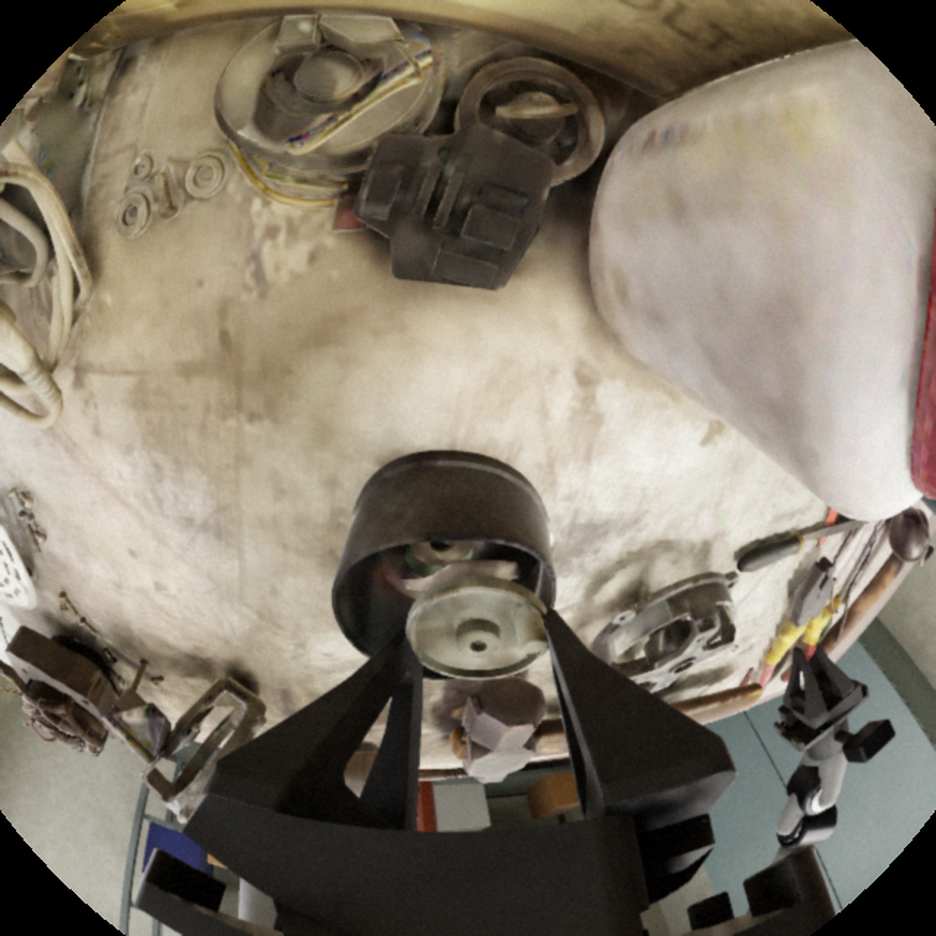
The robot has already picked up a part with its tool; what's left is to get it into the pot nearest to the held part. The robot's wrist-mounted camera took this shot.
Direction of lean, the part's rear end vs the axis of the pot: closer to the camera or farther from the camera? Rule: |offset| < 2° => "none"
Closer

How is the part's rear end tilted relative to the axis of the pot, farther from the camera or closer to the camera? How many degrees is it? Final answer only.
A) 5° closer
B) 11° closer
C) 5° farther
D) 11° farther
A

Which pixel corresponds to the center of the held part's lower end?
(477, 627)

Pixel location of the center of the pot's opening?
(444, 622)

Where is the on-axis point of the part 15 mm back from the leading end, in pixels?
(476, 665)

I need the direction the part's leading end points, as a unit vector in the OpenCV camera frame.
[0.04, -0.43, 0.90]

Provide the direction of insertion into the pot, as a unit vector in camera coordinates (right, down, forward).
[-0.14, -0.49, 0.86]

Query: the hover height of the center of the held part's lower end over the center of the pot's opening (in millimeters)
4 mm

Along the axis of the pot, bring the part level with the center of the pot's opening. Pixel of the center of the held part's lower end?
(476, 617)
